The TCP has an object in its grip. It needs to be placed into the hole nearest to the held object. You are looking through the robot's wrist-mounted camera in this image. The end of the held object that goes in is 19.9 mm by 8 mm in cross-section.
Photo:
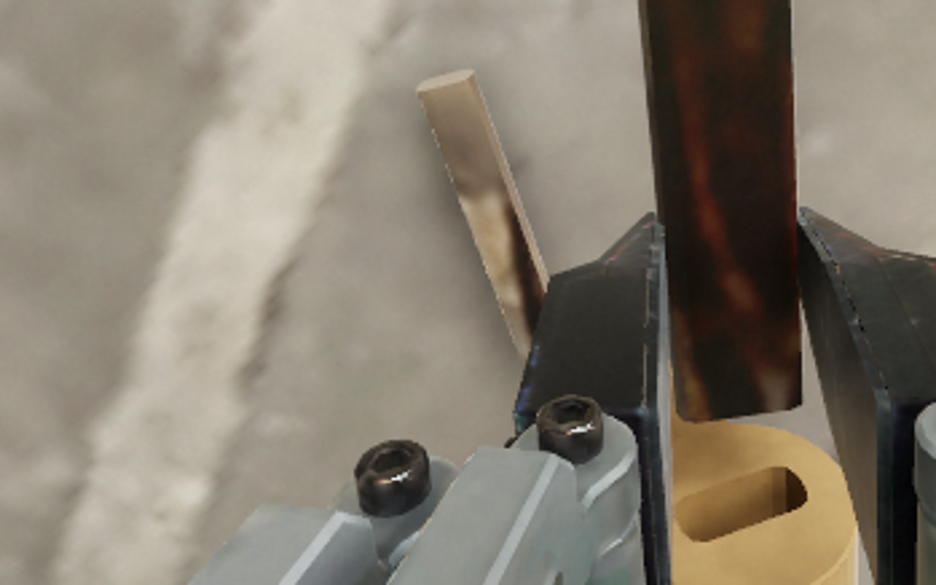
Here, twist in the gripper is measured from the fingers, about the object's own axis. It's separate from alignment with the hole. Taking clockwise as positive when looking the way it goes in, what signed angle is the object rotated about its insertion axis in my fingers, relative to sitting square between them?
-7°
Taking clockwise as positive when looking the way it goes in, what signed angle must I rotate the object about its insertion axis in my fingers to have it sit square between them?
7°
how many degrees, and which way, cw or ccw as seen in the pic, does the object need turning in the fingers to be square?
7° cw
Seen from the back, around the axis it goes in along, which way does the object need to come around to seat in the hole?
Counterclockwise
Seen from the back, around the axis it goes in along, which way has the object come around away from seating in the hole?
Clockwise
